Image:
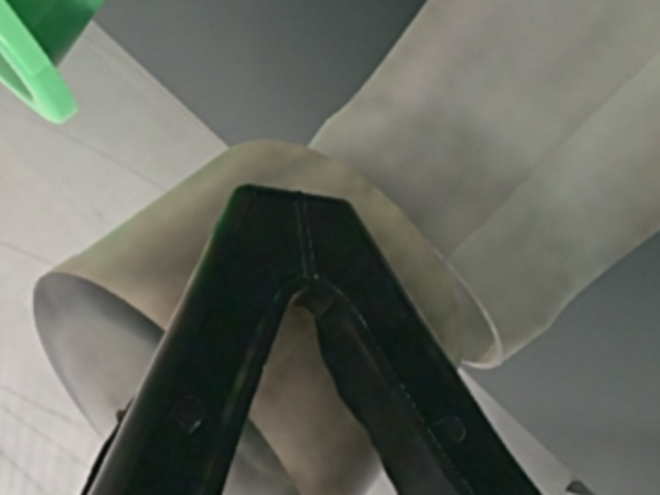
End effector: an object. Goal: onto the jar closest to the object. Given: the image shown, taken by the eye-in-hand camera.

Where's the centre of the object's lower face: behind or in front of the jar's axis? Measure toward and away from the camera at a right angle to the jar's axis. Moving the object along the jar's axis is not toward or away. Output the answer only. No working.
in front

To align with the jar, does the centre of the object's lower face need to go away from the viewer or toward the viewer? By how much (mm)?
away, 5.6 mm

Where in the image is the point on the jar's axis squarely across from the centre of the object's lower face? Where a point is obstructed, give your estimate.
[339, 317]

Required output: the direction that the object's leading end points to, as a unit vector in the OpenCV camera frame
[0.64, -0.57, 0.51]

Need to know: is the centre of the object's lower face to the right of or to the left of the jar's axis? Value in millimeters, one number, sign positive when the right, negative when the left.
-6.3

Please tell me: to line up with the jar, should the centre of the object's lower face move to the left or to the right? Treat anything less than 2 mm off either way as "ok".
right

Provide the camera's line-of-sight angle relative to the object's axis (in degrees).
56 degrees

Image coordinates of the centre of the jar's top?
[386, 269]

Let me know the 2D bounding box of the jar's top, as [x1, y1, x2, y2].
[286, 163, 502, 369]

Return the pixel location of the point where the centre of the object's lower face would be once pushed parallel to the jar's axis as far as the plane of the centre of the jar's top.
[365, 235]

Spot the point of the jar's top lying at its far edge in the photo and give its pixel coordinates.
[361, 290]

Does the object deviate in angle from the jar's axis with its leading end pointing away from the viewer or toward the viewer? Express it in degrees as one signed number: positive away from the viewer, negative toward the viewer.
23

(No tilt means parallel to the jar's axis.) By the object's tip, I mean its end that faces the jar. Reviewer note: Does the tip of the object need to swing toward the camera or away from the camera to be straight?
The tip needs to swing 23° toward the camera.

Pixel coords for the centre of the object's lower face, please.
[316, 284]
